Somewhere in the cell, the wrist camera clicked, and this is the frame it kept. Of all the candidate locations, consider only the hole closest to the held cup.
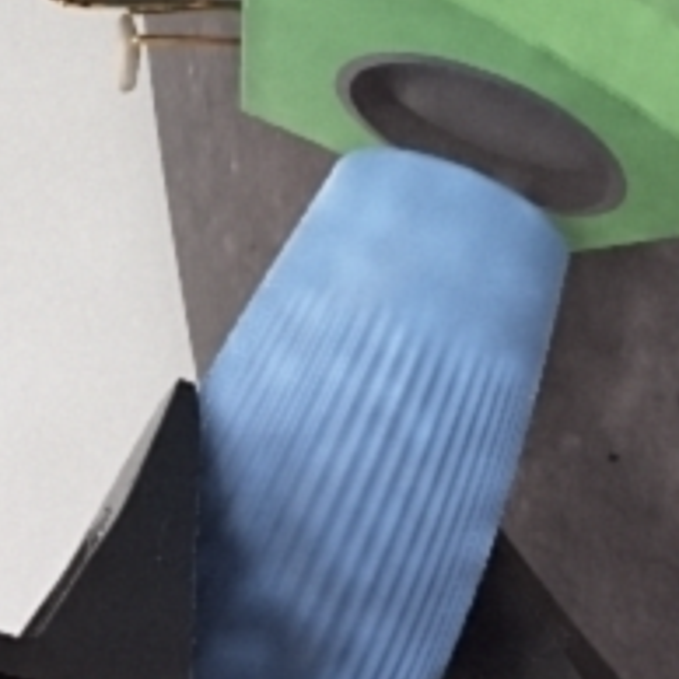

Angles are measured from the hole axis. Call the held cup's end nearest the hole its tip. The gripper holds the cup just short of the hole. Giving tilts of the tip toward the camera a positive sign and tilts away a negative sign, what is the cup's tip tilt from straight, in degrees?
-4°
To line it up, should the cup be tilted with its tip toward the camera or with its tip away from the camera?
Tilt it 4° with its tip toward the camera.
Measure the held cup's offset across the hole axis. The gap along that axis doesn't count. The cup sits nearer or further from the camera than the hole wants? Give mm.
Further, 6.8 mm.
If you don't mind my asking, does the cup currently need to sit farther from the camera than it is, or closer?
closer
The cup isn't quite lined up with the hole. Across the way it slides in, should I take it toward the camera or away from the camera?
toward
